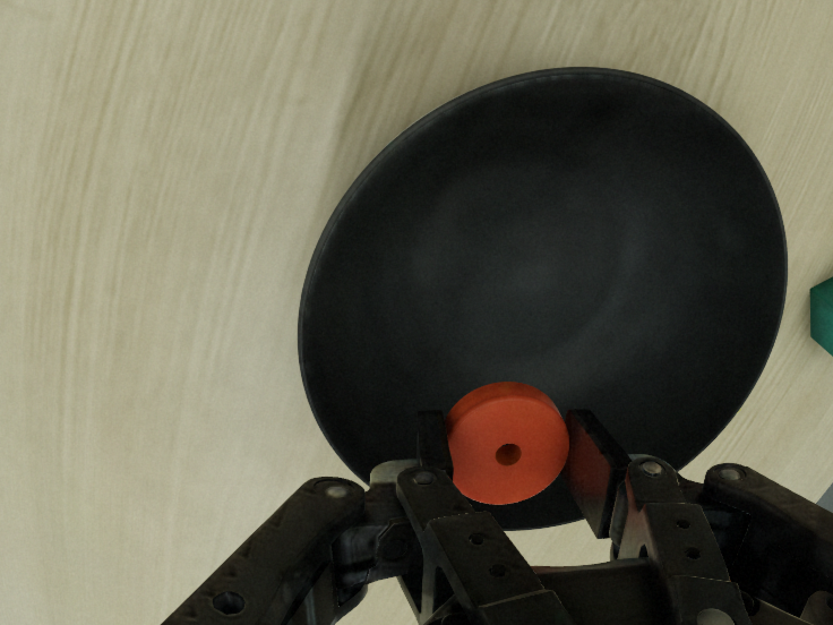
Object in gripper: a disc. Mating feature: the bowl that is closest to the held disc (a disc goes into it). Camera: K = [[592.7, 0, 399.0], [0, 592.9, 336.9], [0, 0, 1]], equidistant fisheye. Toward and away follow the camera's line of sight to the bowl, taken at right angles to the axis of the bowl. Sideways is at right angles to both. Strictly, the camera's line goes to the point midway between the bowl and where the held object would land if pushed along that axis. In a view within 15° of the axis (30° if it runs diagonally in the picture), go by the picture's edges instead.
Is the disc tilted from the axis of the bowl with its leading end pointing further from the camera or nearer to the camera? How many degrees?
Further, 8 degrees
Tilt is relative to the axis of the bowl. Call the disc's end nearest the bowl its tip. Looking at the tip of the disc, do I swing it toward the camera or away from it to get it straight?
Toward
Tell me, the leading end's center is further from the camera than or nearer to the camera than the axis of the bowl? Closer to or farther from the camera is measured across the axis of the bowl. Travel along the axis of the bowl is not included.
Further
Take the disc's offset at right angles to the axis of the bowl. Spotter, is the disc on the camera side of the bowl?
No
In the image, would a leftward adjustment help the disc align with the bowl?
No
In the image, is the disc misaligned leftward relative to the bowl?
Yes
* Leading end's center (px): (501, 435)
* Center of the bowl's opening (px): (572, 346)
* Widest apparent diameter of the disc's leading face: 124 px
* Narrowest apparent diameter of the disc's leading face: 103 px
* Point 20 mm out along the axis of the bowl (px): (594, 382)
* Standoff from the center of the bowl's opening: 20 mm
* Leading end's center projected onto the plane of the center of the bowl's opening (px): (487, 396)
